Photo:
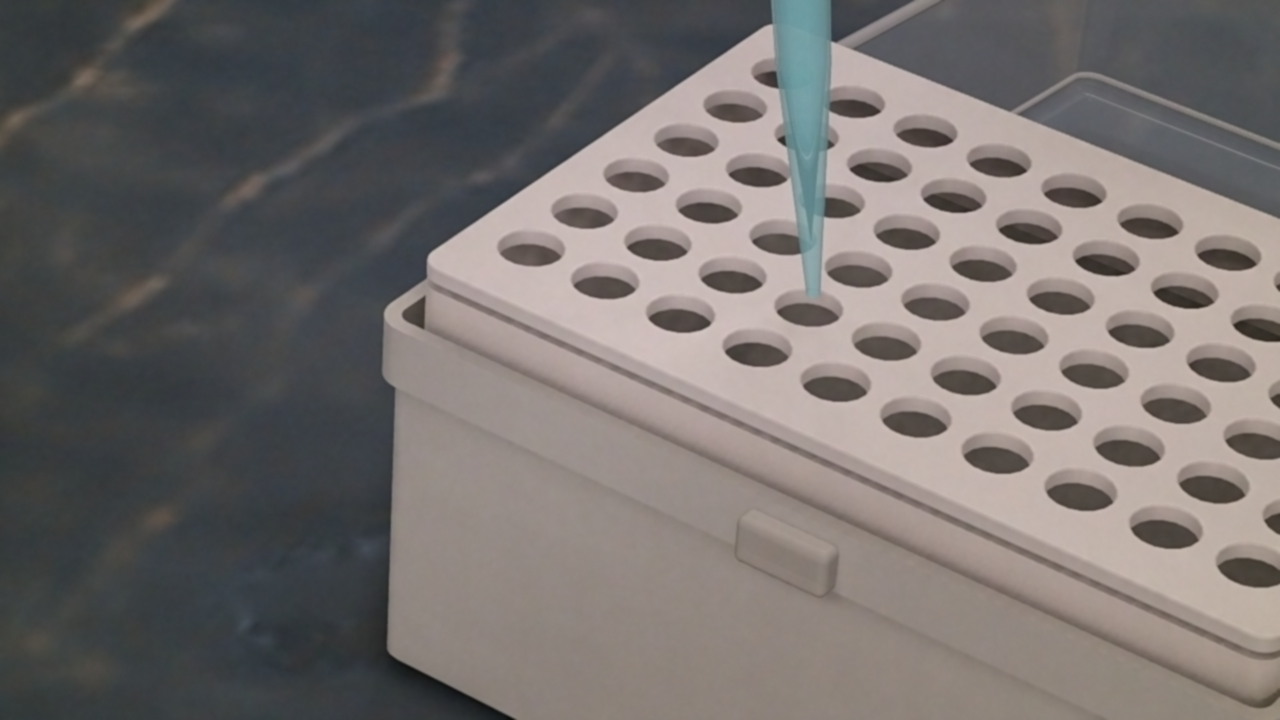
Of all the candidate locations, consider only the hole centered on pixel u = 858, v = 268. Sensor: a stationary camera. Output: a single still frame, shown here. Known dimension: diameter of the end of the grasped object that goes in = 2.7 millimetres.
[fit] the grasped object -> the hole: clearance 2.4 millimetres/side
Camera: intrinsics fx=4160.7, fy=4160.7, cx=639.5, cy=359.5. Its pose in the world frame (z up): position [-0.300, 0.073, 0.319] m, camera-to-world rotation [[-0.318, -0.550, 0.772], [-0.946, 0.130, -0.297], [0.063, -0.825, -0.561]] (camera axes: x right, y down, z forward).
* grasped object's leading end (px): (813, 293)
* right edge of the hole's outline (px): (892, 272)
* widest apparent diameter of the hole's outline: 67 px
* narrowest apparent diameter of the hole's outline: 36 px
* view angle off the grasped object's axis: 55°
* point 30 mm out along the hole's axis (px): (883, 43)
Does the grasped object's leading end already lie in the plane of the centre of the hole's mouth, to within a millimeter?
yes
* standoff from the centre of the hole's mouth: 0.3 mm
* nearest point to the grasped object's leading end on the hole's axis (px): (858, 266)
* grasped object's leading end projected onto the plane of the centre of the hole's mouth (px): (813, 295)
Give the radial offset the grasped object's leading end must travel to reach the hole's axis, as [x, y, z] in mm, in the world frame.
[4.2, -7.2, 0.0]
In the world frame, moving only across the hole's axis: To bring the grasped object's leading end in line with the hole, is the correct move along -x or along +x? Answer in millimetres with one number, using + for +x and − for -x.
4.2
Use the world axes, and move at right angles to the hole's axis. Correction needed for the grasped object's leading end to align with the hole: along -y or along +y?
-y
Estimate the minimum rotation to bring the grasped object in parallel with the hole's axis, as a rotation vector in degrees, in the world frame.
[7, -1, 0]
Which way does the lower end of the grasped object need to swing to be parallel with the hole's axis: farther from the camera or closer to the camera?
closer
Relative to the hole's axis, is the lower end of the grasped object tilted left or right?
right
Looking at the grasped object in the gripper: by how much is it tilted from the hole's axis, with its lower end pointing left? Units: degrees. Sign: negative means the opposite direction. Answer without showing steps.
-7
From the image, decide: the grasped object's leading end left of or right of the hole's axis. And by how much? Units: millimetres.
left, 4.9 mm
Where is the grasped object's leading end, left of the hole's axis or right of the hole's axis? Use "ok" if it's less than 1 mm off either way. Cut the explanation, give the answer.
left
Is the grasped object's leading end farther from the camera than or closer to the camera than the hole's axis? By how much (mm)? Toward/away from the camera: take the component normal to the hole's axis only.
closer, 6.8 mm
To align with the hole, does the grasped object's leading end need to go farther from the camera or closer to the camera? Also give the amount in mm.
farther, 6.8 mm
